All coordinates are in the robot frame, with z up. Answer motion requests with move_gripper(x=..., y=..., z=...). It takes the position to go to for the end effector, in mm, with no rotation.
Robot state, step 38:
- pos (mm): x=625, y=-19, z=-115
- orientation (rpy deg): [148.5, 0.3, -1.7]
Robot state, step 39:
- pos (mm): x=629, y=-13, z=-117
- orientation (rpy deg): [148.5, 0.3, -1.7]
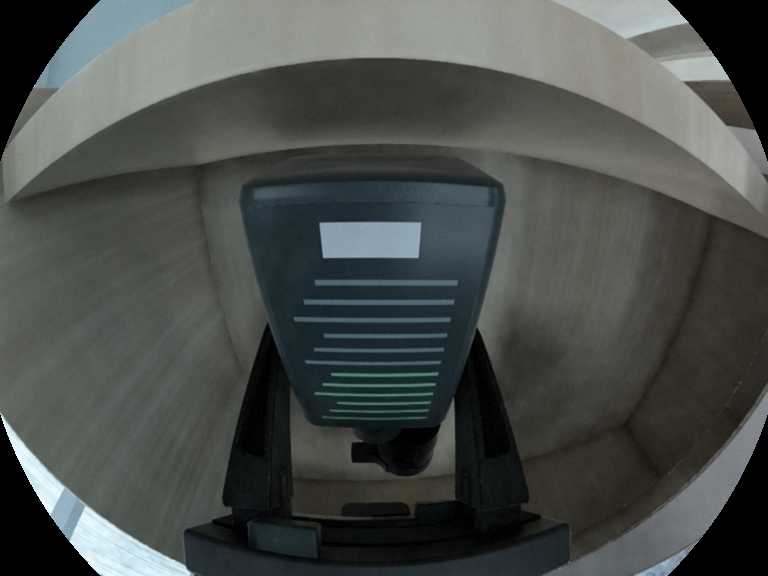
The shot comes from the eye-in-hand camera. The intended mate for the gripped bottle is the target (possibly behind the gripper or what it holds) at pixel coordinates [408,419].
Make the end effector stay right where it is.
move_gripper(x=629, y=-13, z=-117)
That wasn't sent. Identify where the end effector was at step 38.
x=625, y=-19, z=-115
